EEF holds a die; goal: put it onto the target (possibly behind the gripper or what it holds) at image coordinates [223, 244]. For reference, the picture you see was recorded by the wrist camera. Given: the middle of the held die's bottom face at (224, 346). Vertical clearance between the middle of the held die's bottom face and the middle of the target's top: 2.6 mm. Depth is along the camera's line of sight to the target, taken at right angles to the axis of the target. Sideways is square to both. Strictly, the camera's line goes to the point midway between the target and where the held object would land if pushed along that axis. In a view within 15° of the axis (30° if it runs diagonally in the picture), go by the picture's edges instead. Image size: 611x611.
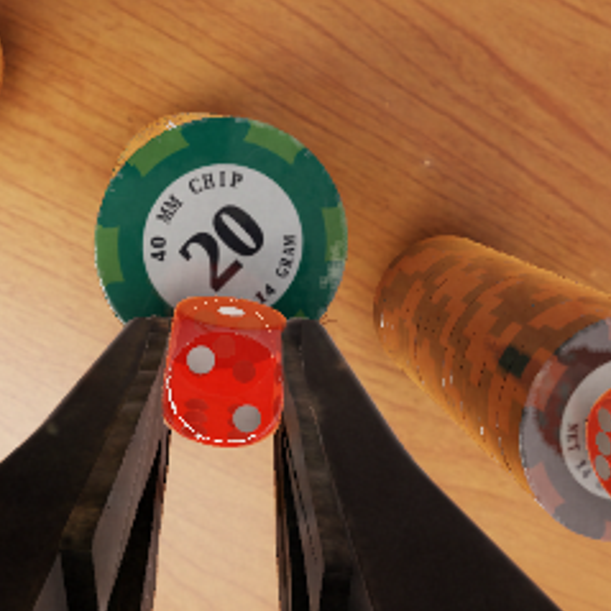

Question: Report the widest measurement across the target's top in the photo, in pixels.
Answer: 257
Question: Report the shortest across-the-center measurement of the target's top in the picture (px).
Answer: 248
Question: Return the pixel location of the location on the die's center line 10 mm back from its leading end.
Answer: (224, 371)
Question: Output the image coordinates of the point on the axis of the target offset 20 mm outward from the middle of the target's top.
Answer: (243, 278)
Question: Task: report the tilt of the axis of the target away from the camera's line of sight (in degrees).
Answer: 14
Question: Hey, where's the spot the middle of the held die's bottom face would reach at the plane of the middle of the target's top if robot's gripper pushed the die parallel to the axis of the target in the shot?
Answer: (222, 340)
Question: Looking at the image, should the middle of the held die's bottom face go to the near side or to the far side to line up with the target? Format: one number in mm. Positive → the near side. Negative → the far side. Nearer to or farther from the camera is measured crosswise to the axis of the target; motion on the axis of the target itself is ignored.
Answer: +14.0
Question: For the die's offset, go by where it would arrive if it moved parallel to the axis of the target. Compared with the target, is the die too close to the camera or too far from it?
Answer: Too far
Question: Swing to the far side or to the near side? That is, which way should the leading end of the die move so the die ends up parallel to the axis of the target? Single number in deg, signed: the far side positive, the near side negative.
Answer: -4
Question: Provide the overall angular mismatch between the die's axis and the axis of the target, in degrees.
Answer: 8
